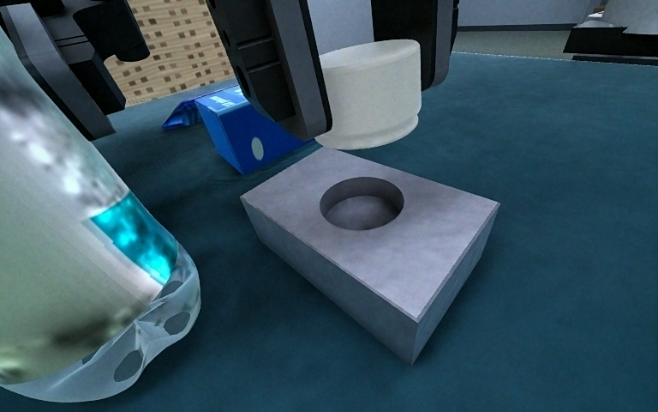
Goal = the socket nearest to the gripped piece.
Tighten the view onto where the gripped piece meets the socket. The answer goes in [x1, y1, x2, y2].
[170, 0, 550, 380]
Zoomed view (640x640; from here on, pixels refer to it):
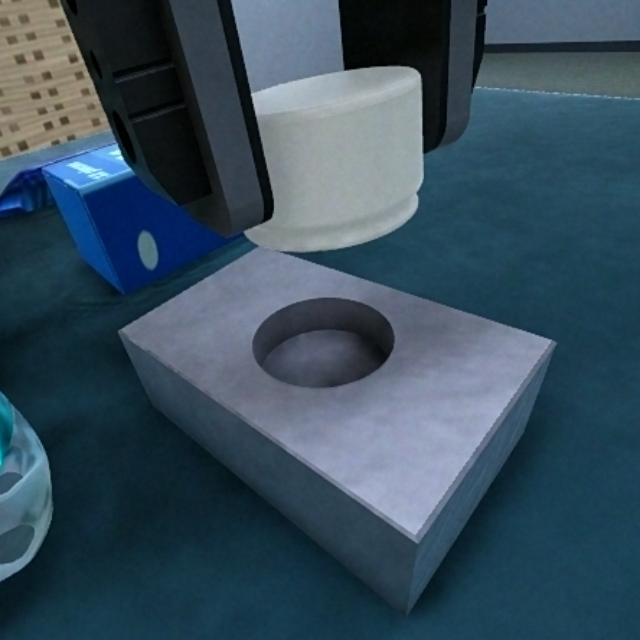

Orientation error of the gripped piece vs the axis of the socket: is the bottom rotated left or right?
Right

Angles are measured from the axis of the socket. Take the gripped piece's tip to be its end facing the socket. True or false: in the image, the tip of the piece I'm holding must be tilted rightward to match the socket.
False

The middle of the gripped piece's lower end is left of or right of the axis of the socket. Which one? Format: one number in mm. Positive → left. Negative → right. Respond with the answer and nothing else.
-3

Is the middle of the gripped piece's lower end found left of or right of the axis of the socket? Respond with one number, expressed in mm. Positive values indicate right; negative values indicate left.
3

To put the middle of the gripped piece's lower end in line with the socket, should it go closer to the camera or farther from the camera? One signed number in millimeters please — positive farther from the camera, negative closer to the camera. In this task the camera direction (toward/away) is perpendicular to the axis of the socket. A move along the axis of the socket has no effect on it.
7

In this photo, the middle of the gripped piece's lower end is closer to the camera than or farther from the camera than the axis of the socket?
Closer

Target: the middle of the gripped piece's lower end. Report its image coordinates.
(327, 212)

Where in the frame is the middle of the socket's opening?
(321, 337)

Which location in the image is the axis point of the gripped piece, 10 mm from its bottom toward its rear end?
(320, 152)

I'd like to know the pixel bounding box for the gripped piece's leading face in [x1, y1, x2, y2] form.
[244, 181, 418, 253]

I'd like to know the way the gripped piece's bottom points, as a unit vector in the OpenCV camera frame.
[0.19, 0.77, 0.60]

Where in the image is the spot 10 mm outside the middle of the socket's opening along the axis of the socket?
(318, 302)

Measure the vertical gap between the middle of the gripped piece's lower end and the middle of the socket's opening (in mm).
33

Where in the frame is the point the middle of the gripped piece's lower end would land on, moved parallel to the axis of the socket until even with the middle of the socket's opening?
(335, 354)

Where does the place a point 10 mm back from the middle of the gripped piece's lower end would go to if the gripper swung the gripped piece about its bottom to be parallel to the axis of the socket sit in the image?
(323, 152)
